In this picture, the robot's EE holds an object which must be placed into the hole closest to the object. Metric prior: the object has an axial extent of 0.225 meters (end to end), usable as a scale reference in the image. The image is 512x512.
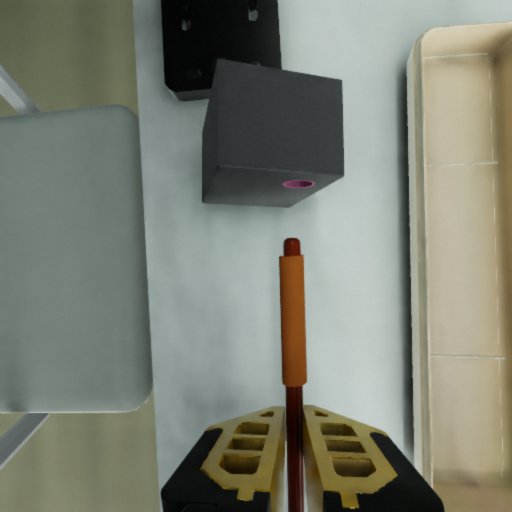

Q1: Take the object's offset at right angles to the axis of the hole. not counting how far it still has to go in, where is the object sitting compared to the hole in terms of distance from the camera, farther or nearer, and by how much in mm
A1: nearer, 3.7 mm
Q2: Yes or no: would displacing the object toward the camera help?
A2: No
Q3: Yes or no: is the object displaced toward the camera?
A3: Yes
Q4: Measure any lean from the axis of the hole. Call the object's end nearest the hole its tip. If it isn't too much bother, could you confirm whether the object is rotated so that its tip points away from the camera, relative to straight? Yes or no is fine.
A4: No
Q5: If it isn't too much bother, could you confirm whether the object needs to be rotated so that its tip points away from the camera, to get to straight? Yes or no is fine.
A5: Yes
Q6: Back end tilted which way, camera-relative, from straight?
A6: Away from the camera.
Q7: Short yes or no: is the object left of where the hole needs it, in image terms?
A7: Yes
